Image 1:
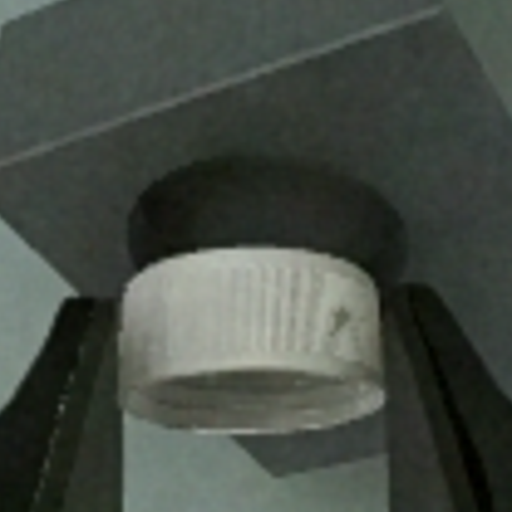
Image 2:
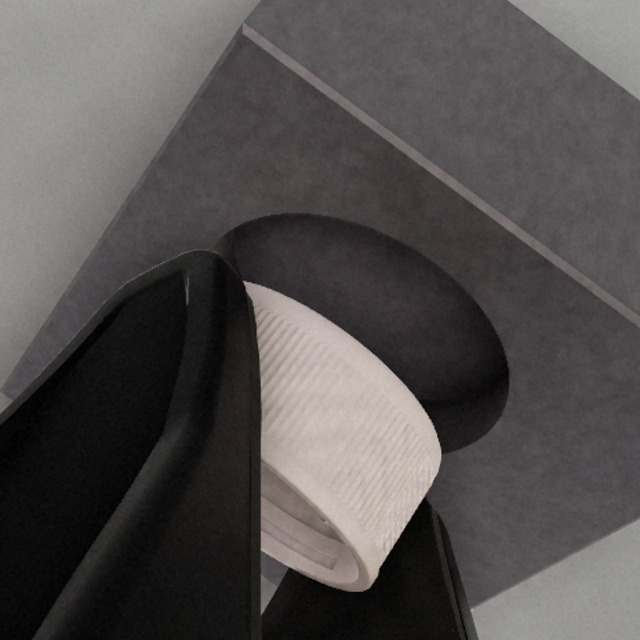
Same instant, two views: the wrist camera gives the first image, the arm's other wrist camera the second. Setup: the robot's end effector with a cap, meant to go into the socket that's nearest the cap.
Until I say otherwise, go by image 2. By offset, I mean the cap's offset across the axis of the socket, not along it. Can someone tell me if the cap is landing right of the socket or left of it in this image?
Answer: It's landing left of it.
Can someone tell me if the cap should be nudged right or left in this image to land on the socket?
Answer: It should be nudged right.
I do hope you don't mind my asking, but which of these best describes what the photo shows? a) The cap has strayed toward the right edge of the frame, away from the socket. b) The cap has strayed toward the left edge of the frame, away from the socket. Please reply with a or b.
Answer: b
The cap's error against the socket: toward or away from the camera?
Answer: Toward
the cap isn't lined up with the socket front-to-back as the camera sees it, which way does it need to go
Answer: back, away from the camera
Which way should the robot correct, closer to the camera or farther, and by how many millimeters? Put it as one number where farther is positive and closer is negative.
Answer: +1.2 mm
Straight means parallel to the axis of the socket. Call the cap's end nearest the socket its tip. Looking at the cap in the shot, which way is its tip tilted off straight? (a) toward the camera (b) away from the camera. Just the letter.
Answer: a
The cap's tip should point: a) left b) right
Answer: a
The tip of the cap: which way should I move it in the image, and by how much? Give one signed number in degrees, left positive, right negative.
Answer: 8°
